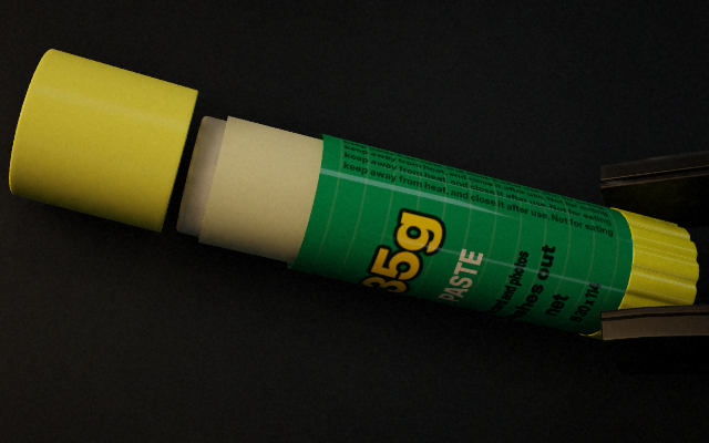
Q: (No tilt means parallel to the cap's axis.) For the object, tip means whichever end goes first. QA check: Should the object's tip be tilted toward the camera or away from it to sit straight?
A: The tip should be tilted 3° toward the camera.

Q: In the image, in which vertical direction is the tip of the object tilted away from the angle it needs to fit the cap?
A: Down

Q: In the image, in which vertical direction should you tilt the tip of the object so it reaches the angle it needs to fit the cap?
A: Up

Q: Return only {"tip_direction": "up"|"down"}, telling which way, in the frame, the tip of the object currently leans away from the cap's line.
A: {"tip_direction": "down"}

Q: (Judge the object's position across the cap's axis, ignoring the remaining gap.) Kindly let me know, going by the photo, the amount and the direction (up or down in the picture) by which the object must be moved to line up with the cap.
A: Up, 1.8 mm

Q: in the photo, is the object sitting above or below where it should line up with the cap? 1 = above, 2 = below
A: 2
